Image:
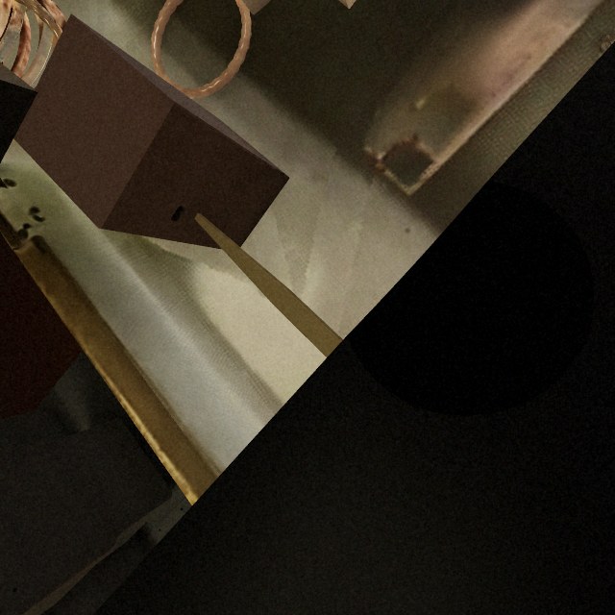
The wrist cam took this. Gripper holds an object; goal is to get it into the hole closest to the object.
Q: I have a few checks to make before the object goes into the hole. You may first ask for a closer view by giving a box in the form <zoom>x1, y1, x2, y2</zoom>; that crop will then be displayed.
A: <zoom>130, 140, 270, 280</zoom>
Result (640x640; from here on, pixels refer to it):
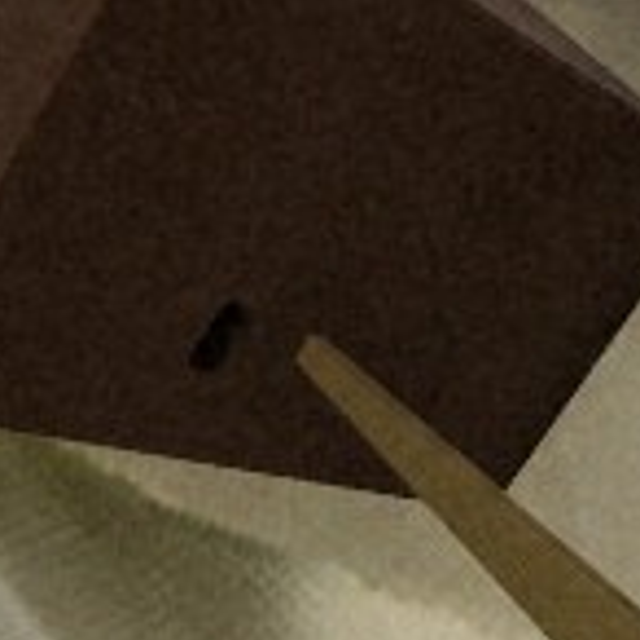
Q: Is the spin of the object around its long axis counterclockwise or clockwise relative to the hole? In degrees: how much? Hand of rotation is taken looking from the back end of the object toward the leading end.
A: 2° counterclockwise
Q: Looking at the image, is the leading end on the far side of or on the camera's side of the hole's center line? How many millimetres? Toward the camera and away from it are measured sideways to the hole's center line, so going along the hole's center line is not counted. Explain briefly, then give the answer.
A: Leading end at (309, 348), hole at (221, 337)
Gap along the axis ≈ 8.4 mm
Pushed straight in, it lands at (239, 282)
Its miss has a component of 25.5 px towards the camera
Scale that way ≈ 8.27 px/mm
Offset = 25.5 / 8.27 = 3.1 mm
=> 3.1 mm to the camera's side
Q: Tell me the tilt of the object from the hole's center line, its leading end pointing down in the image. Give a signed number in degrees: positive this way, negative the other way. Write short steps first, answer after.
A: Leading end at (309, 348)
20 mm back along its center line: (485, 519)
If it were straight, that would be at (486, 516)
The difference has a component of 2.3 px down in the image
At about 13.79 px/mm, that's 2.3 / 13.79 = 0.2 mm
Its back end leans asin(0.2 / 20) = 1° that way, so its leading end points up in the image
=> -1
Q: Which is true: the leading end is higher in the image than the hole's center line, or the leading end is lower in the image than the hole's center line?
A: higher
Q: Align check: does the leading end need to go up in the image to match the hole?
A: no
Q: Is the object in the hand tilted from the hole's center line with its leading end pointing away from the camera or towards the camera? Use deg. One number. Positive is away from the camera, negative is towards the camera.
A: -1
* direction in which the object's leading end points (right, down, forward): [-0.71, -0.67, 0.23]
